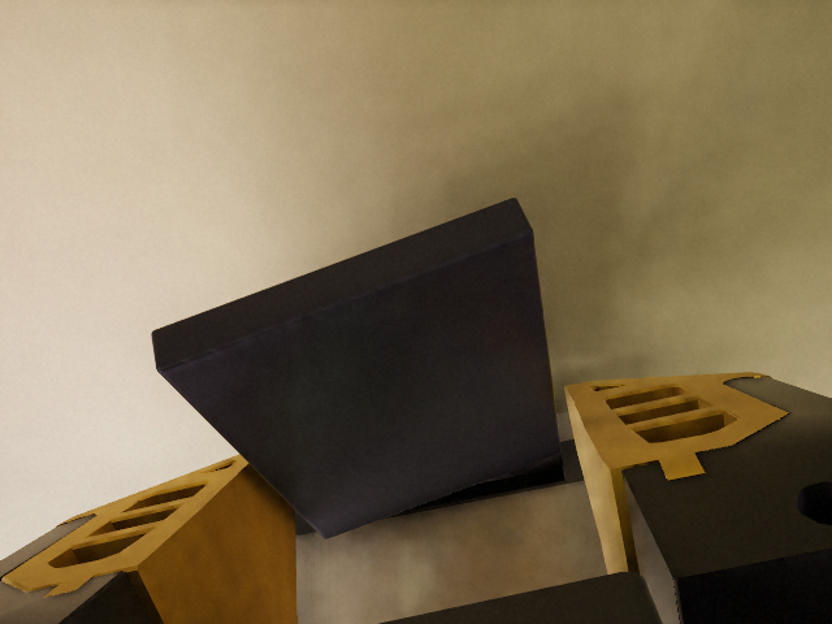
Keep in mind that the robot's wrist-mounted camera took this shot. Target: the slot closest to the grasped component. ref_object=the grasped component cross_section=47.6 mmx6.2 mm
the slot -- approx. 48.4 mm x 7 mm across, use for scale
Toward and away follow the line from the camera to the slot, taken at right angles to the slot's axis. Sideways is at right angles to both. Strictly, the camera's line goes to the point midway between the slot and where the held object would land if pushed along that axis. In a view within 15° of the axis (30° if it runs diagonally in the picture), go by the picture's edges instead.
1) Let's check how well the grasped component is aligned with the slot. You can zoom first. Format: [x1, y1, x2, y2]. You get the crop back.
[140, 144, 620, 624]
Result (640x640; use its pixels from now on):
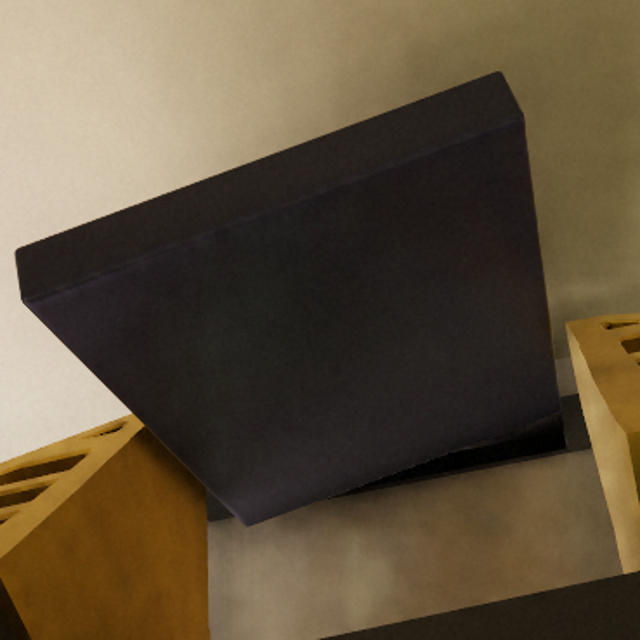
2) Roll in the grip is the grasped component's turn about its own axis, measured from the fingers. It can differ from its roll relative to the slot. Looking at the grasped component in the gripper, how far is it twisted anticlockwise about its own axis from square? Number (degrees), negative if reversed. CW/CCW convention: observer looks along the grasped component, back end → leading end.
+8.9
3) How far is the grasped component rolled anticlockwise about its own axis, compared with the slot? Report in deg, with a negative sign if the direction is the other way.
+9.8
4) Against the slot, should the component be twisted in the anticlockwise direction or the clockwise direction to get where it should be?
clockwise
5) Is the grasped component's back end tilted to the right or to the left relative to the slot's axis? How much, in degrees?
0.5° right
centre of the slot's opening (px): [398, 457]
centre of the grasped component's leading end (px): [397, 451]
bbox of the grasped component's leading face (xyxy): [235, 374, 563, 529]
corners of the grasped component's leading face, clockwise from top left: [235, 489], [547, 374], [563, 412], [245, 529]
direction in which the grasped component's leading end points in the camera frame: [0.19, 0.51, 0.84]
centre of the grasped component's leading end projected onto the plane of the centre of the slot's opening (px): [401, 458]
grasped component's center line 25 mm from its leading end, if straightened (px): [362, 384]
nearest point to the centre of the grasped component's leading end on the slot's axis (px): [394, 450]
